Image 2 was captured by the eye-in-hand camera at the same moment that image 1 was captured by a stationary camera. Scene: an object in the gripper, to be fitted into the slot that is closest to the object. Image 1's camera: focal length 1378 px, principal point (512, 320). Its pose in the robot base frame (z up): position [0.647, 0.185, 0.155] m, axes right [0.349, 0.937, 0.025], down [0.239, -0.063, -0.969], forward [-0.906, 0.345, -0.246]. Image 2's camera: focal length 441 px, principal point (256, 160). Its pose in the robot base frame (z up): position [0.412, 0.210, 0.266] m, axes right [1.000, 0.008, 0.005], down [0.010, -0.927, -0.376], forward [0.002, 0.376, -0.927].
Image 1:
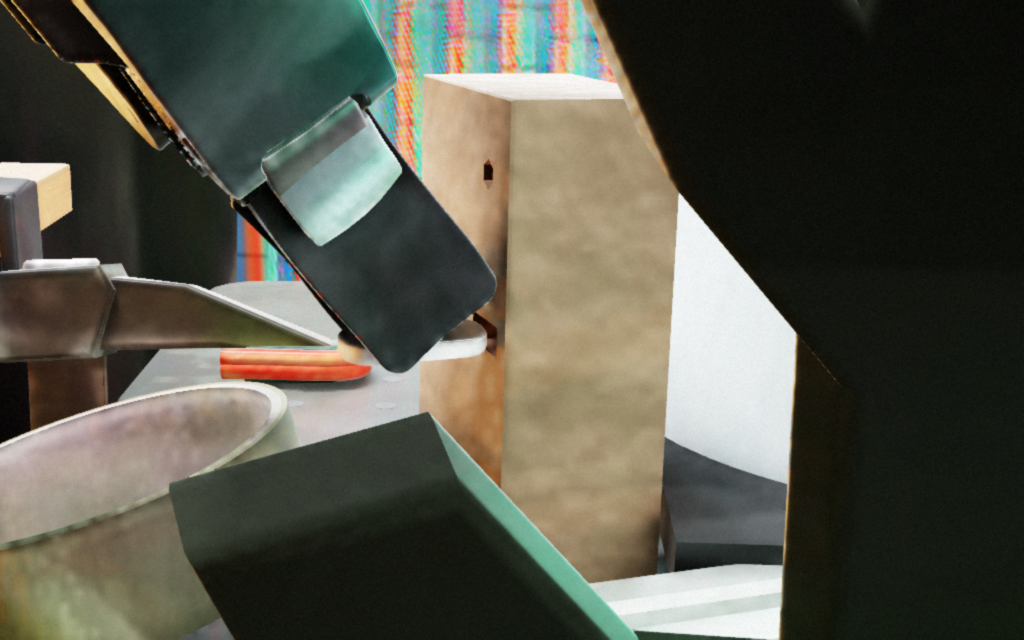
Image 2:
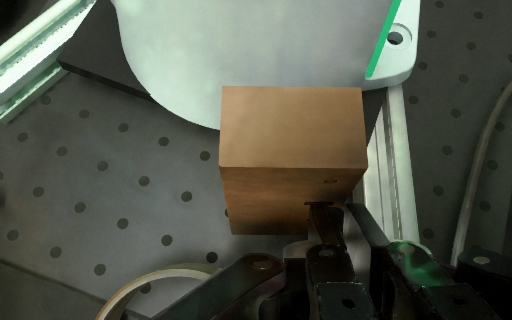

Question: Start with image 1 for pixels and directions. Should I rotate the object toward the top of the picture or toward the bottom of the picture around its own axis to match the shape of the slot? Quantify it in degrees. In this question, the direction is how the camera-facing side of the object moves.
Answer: 7° up
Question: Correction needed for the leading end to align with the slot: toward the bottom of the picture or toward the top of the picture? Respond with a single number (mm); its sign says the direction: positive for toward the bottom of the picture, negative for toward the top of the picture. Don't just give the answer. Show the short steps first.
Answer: Leading end at (483, 335), slot at (484, 333)
Gap along the axis ≈ 2.0 mm
Pushed straight in, it lands at (494, 334)
Its miss has a component of 1.6 px toward the bottom of the picture
Scale that way ≈ 6.07 px/mm
Offset = 1.6 / 6.07 = 0.3 mm
=> -0.3
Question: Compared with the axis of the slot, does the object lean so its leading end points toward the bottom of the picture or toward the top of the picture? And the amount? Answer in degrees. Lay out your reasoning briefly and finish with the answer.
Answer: Leading end at (483, 335)
20 mm back along its center line: (363, 345)
If it were straight, that would be at (363, 344)
The difference has a component of 1.5 px toward the bottom of the picture
At about 6.35 px/mm, that's 1.5 / 6.35 = 0.2 mm
Its tail end leans asin(0.2 / 20) = 1° that way, so its leading end points toward the top of the picture
=> 1° up
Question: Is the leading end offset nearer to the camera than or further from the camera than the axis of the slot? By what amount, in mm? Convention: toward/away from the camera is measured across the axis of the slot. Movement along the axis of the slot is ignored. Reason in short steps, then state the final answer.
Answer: Image 1: leading end at (483, 335), slot at (484, 333)
Image 2: leading end at (332, 207), slot at (319, 203)
Let g be the gap along the axis, d the offset away from image 1's camera, and s the offset downward in image 1
s ≈ 0.3 mm
In image 1 it looks 0.2 mm out along the axis: 0.95 g + 0.33 d = 0.2
In image 2 it looks 5.2 mm across the axis (right is positive): -0.99 d + 0.12 s = 5.2
Solving: g = 2.0 mm, d = -5.2 mm
=> 5.2 mm nearer
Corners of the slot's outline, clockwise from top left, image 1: (473, 310), (497, 327), (496, 358), (472, 339)
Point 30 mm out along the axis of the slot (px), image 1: (306, 346)
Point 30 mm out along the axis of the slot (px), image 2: (322, 280)
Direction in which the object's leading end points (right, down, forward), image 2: [0.01, -0.93, 0.36]
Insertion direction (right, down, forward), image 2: [0.01, -0.93, 0.38]
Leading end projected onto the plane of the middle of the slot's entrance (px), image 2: (332, 202)
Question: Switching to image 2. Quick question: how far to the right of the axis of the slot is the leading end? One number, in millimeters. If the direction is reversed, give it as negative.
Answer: 5.2
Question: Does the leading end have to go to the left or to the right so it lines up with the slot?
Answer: Left
